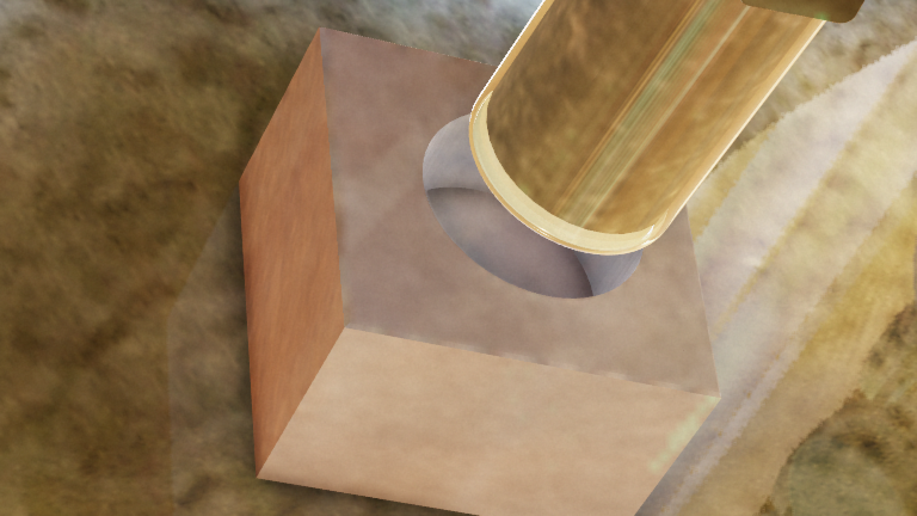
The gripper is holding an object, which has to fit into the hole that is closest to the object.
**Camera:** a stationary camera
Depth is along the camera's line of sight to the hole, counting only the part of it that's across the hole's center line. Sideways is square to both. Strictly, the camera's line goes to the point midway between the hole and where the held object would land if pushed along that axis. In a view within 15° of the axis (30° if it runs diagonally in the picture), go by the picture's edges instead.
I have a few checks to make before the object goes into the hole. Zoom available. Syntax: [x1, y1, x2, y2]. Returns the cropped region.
[360, 0, 810, 450]
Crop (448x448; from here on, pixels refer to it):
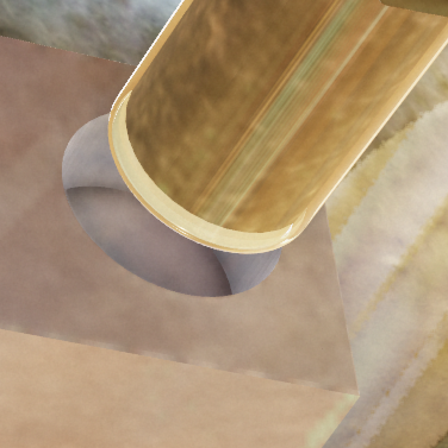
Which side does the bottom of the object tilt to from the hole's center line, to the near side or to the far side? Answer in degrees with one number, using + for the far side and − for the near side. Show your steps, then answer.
Bottom at x=205, y=170
30 mm back along its center line: x=277, y=69
If it were straight, that would be at x=270, y=67
The difference has a component of 2.4 px to the far side
At about 3.36 px/mm, that's 2.4 / 3.36 = 0.7 mm
Its top leans asin(0.7 / 30) = 1° that way, so its bottom points to the near side
=> -1
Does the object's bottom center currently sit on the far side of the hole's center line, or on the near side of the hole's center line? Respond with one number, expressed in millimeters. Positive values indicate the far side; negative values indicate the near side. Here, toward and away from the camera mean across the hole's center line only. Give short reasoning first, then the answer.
Bottom at x=205, y=170, hole at x=173, y=201
Gap along the axis ≈ 4.2 mm
Pushed straight in, it lands at x=196, y=184
Its miss has a component of 26.8 px to the far side
Scale that way ≈ 3.43 px/mm
Offset = 26.8 / 3.43 = 7.8 mm
=> 7.8
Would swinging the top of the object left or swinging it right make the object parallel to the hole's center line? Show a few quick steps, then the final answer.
Bottom at x=205, y=170
30 mm back along its center line: x=277, y=69
If it were straight, that would be at x=270, y=67
The difference has a component of 7.3 px right
At about 5.37 px/mm, that's 7.3 / 5.37 = 1.4 mm
Its top leans asin(1.4 / 30) = 3° that way, so its bottom points left
=> left
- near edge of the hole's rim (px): x=129, y=271
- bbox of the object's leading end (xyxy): [105, 86, 302, 258]
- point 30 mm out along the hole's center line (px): x=238, y=99
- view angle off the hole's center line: 48°
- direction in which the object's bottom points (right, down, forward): [-0.43, 0.61, 0.67]
